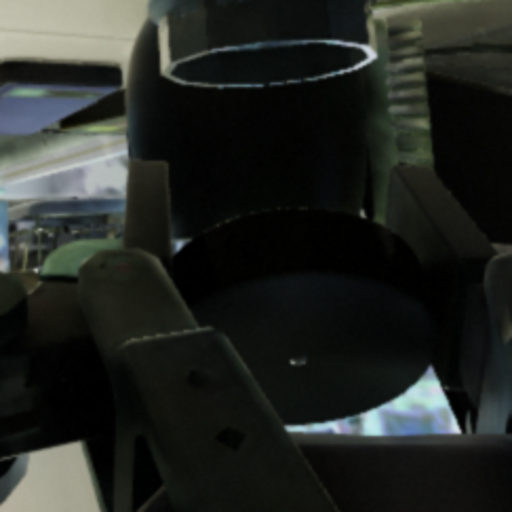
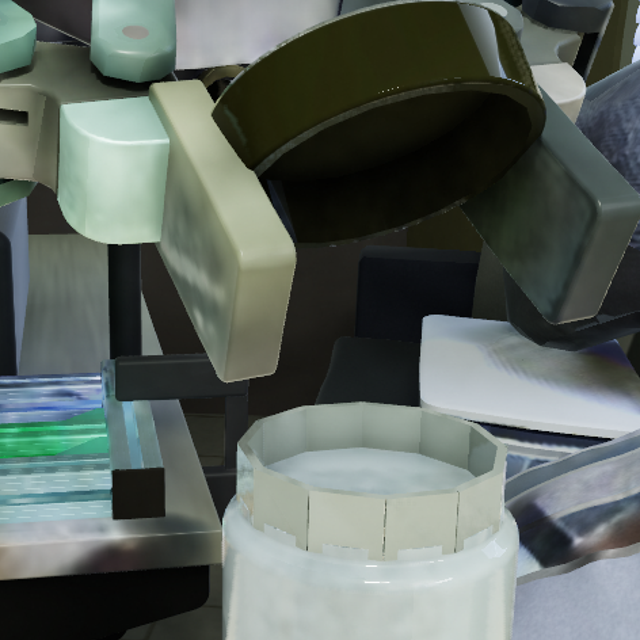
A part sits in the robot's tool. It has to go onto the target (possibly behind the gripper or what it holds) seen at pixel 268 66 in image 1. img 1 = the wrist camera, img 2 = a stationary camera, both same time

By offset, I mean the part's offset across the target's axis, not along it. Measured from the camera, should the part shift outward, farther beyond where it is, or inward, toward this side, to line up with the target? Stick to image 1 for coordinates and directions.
Inward
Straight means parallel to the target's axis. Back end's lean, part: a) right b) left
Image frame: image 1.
a
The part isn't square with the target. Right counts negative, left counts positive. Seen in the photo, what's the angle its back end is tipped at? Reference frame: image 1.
-2°
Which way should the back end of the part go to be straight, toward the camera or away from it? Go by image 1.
Away from the camera, by 37°.
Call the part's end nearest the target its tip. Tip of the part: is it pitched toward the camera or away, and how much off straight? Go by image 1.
Away, 37°
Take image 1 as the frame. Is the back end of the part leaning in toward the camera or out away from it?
toward
